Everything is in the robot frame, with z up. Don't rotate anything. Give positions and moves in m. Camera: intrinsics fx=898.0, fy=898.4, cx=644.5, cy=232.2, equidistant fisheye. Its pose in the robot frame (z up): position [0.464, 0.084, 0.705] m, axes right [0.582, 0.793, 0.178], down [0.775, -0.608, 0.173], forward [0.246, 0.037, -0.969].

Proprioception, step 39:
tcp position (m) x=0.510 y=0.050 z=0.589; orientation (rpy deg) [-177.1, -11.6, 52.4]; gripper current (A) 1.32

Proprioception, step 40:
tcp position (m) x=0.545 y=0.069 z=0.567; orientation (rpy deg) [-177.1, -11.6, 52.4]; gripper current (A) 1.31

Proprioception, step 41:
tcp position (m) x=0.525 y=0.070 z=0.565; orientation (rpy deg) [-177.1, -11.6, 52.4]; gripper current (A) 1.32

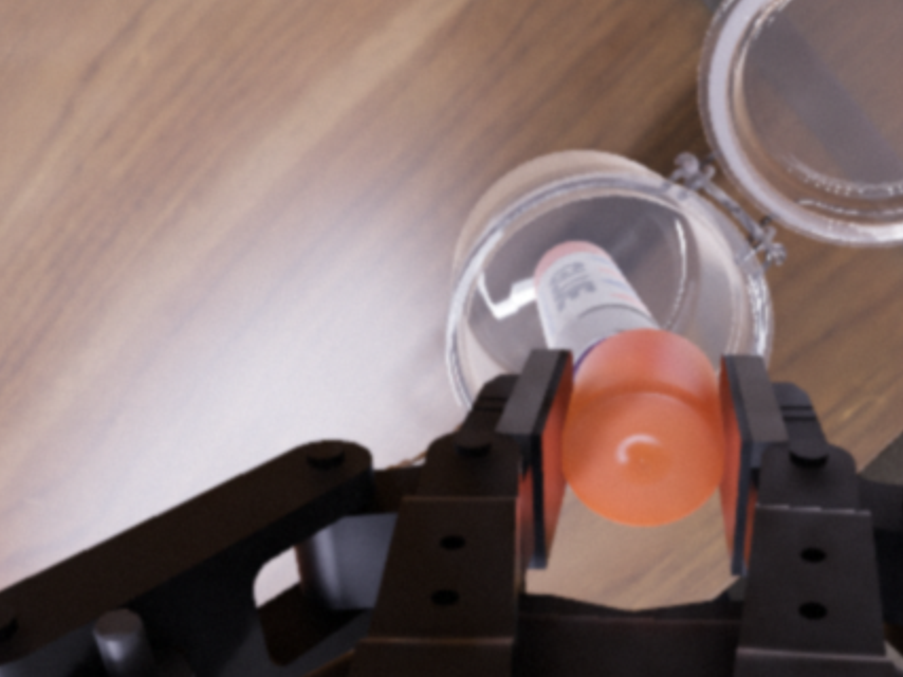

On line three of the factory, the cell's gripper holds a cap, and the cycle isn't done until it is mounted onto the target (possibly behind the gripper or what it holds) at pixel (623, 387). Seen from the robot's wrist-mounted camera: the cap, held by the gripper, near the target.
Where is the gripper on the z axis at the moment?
0.565

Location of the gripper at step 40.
x=0.545 y=0.069 z=0.567

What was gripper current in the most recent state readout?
1.32 A
